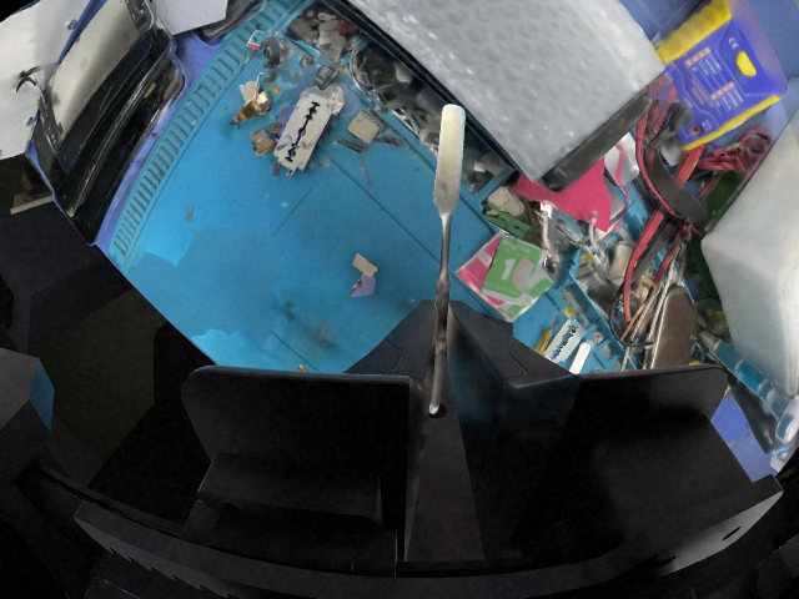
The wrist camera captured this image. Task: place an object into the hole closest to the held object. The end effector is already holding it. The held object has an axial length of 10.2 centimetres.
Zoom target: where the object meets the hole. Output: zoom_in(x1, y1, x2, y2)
zoom_in(380, 330, 510, 460)
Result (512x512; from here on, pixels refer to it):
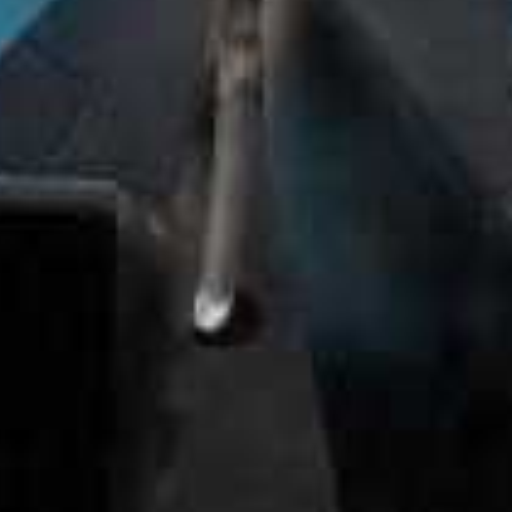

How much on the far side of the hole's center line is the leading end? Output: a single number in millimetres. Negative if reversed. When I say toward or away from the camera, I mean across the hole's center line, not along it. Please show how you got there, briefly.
Leading end at [207, 317], hole at [211, 311]
Gap along the axis ≈ 1.0 mm
Pushed straight in, it lands at [204, 324]
Its miss has a component of 14.9 px nearer to the camera
Scale that way ≈ 6.52 px/mm
Offset = 14.9 / 6.52 = 2.3 mm
Answer: -2.3

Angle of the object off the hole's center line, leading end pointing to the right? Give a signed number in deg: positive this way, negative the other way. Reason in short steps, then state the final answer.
Leading end at [207, 317]
30 mm back along its center line: [232, 55]
If it were straight, that would be at [303, 53]
The difference has a component of 65.6 px to the left
At about 12.01 px/mm, that's 65.6 / 12.01 = 5.5 mm
Its tail end leans asin(5.5 / 30) = 11° that way, so its leading end points to the right
Answer: +11

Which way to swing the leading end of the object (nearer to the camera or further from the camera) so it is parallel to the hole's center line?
Nearer

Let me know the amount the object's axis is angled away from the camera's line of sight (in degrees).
46

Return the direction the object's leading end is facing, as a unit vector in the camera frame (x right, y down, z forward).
[-0.01, 0.89, 0.45]

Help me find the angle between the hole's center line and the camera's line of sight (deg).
51

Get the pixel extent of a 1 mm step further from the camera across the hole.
6.4

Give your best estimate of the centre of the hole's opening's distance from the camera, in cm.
13.7 cm

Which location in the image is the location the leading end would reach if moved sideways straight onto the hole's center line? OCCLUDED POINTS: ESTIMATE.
[214, 303]

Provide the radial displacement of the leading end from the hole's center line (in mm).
2.3
